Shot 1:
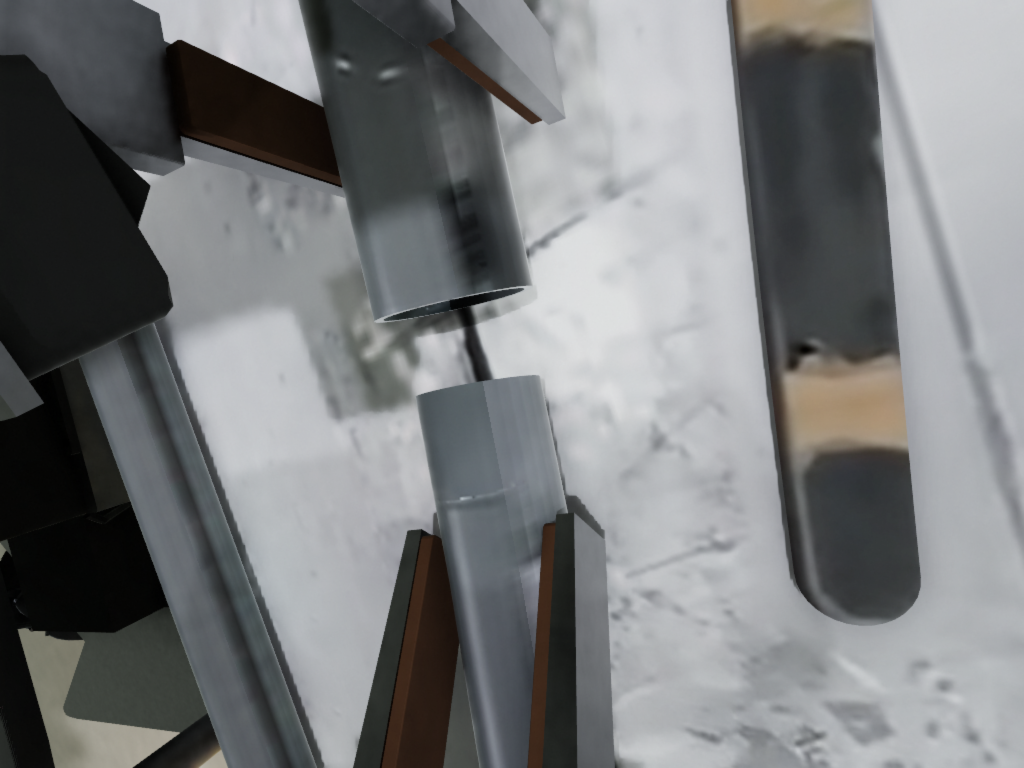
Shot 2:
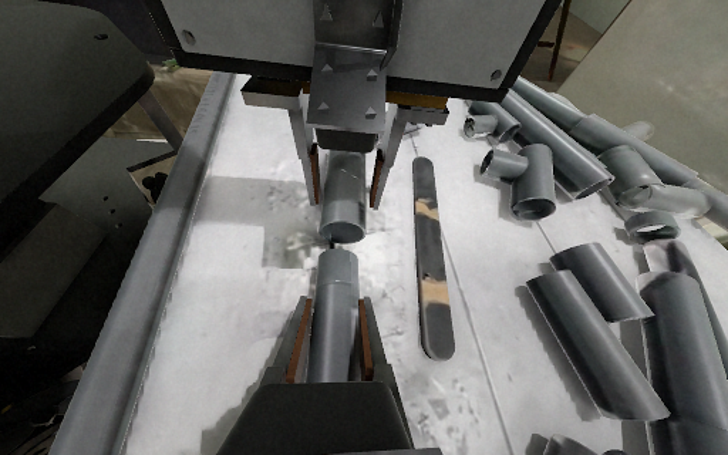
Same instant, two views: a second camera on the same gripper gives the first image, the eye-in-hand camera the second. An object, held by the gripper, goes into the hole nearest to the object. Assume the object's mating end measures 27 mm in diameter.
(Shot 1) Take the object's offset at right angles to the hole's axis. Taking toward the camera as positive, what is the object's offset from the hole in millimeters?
-5.3 mm
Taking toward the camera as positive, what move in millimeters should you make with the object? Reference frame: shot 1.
5.3 mm
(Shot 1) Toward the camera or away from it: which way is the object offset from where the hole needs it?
Away
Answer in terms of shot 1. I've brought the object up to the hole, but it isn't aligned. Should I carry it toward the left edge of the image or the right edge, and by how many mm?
The left edge, 0.9 mm
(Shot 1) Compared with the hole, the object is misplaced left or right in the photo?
Right
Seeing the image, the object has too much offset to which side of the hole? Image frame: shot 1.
The right
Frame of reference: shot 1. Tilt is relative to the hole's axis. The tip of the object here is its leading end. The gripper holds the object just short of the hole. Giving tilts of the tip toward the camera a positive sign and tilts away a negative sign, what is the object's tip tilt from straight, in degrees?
-8.3°
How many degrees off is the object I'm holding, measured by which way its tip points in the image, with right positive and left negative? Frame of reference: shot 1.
3.7°
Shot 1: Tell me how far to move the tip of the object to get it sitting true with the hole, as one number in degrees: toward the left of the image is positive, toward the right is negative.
3.7°
